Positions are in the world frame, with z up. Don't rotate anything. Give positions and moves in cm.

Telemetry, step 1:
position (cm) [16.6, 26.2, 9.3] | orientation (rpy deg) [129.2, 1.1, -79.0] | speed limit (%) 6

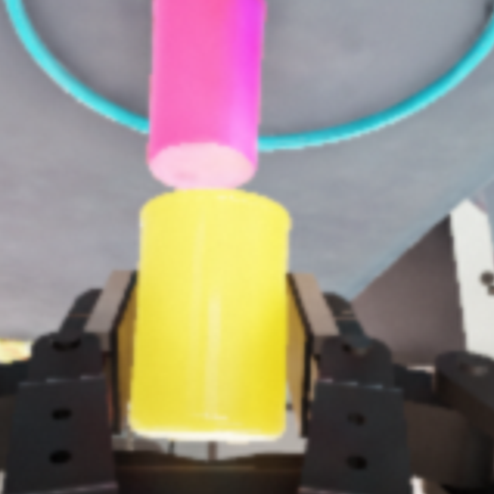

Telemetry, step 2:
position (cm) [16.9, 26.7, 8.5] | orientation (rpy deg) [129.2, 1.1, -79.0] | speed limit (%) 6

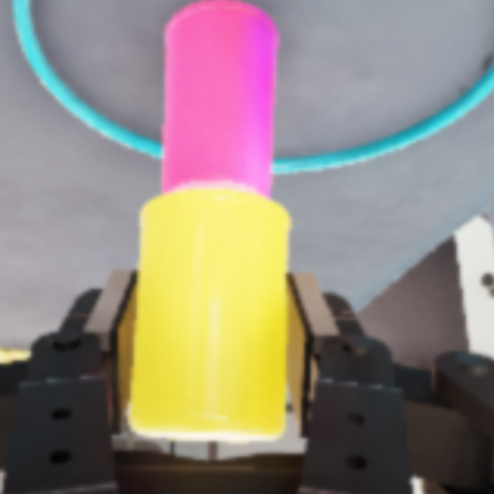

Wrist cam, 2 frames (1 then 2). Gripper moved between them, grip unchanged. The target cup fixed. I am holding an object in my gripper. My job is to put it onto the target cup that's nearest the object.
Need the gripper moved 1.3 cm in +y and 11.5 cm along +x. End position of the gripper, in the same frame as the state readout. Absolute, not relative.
[28.4, 28.0, 8.5]
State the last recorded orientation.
[129.2, 1.1, -79.0]
